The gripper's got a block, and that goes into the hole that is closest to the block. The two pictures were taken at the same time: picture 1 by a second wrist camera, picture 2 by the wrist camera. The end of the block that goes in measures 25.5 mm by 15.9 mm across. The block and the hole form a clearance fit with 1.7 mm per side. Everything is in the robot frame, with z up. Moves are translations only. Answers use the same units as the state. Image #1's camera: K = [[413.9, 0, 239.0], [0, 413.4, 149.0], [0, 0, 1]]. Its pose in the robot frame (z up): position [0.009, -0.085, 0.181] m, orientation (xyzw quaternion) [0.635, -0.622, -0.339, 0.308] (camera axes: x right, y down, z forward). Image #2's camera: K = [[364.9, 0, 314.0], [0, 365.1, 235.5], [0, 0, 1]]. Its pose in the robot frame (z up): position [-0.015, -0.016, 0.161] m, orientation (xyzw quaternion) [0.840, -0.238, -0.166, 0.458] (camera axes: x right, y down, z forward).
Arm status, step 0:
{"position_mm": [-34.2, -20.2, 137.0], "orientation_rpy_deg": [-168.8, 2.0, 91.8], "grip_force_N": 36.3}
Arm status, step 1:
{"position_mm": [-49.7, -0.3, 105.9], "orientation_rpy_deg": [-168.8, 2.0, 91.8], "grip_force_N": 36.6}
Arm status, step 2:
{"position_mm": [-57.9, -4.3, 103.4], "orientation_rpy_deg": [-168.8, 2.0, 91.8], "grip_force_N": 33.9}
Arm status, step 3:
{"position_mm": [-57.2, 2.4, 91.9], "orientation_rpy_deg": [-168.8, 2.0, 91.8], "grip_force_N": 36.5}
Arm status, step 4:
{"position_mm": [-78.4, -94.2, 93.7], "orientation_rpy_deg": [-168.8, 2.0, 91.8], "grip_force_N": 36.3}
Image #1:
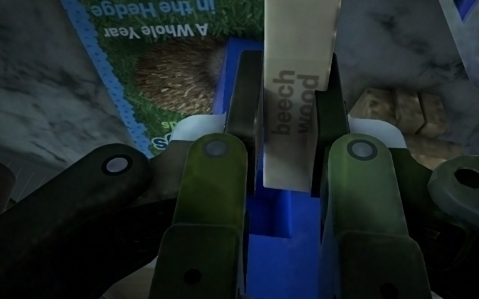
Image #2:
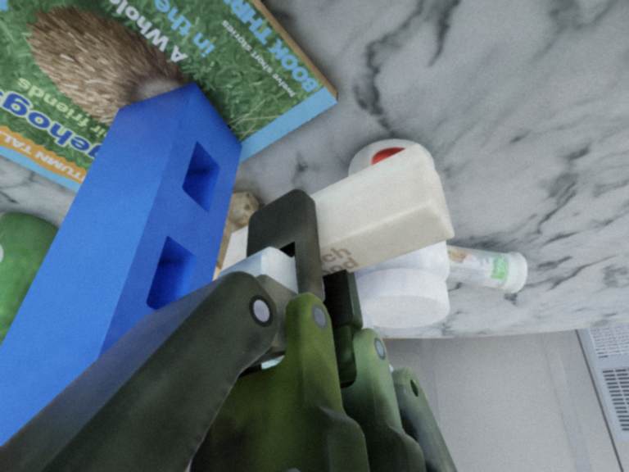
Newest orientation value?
[-168.8, 2.0, 91.8]
